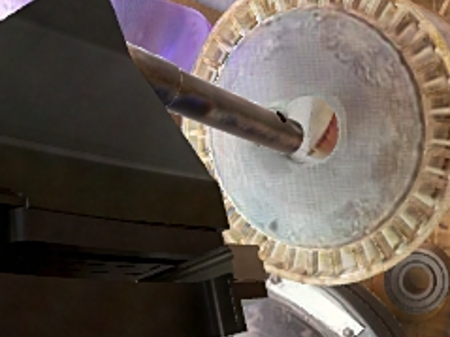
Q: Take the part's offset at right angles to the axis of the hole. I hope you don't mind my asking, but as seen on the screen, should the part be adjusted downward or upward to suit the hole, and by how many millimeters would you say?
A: Upward, 2 mm

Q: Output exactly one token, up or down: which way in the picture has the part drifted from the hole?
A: down

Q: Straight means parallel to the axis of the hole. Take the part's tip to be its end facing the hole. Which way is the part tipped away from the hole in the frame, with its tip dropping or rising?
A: dropping

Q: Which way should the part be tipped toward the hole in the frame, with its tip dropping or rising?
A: rising

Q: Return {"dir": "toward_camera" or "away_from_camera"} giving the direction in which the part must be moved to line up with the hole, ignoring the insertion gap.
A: {"dir": "toward_camera"}

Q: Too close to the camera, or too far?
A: Too far.

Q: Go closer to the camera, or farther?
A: Closer.

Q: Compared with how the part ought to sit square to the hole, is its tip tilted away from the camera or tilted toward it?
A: Toward it

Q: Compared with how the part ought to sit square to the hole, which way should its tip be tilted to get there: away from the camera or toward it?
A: Away from the camera

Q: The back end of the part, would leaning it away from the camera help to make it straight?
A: No
